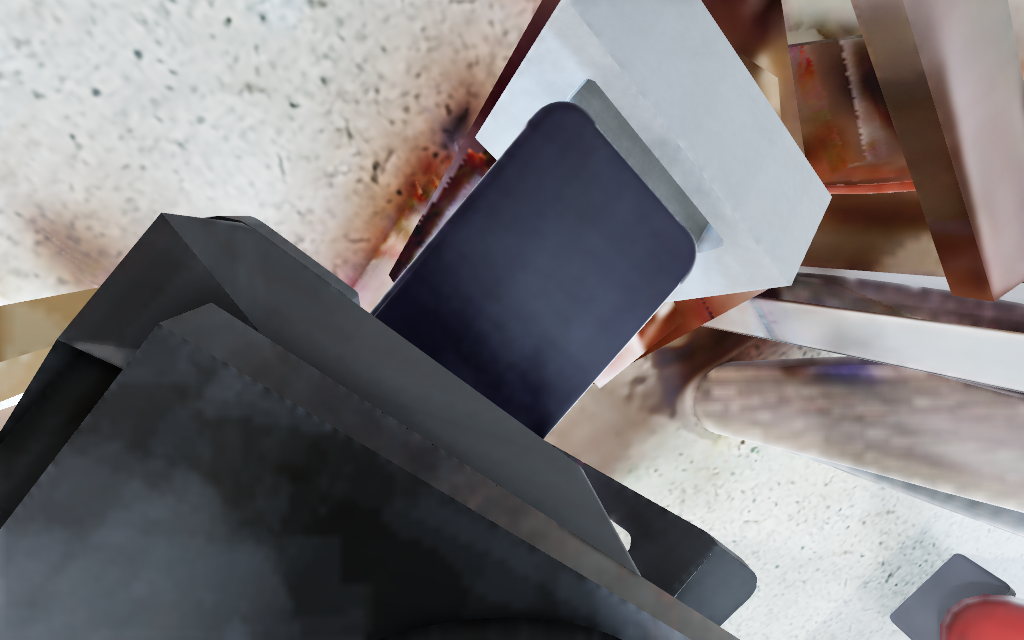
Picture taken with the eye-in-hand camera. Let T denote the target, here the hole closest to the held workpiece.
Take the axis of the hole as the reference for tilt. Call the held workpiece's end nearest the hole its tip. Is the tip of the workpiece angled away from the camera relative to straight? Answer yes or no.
no

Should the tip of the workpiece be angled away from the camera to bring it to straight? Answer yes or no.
yes

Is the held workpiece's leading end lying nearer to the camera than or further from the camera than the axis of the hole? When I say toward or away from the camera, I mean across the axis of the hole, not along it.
Nearer

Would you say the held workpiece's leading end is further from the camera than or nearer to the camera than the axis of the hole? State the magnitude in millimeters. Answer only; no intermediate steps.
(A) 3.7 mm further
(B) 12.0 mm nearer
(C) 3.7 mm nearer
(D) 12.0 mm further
B

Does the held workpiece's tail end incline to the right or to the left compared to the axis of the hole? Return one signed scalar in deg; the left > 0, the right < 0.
5.7

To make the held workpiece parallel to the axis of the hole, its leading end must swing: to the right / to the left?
Left

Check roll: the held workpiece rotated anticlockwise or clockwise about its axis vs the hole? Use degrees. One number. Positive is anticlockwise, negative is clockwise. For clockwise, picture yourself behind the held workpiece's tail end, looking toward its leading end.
-1.3

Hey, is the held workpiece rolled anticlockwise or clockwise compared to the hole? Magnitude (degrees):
Clockwise, 1.3 degrees
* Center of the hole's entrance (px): (647,176)
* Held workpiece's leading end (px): (636,176)
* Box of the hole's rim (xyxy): [562, 73, 728, 254]
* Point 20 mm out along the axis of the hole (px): (623,209)
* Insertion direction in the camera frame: [0.57, -0.77, 0.30]
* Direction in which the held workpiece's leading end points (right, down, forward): [0.65, -0.76, -0.04]
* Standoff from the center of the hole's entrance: 14.9 mm
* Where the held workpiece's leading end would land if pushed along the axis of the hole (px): (655,150)
